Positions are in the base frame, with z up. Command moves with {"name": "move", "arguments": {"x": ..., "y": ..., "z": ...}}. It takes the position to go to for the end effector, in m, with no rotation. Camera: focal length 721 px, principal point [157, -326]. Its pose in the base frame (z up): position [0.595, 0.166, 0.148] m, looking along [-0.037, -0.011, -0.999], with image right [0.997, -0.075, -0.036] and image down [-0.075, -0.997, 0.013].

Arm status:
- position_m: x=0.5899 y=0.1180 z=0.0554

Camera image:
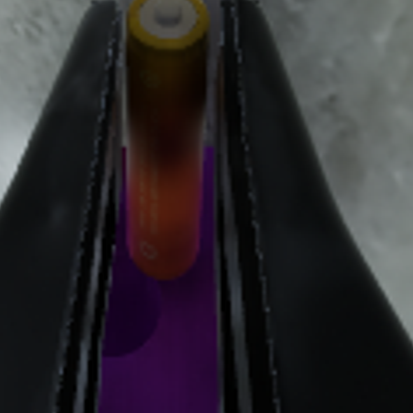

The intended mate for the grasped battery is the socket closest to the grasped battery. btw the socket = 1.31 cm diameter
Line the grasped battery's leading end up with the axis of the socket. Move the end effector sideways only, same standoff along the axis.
{"name": "move", "arguments": {"x": 0.5833, "y": 0.1172, "z": 0.0619}}
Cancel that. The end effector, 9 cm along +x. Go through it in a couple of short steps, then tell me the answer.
Now at x=0.5899 y=0.1180 z=0.0554
Move by x=0.0900 y=0.0000 z=0.0000
x: 0.5899 + 0.0900 = 0.6799
y: 0.1180 + 0.0000 = 0.1180
z: 0.0554 + 0.0000 = 0.0554
=> {"name": "move", "arguments": {"x": 0.6799, "y": 0.1180, "z": 0.0554}}
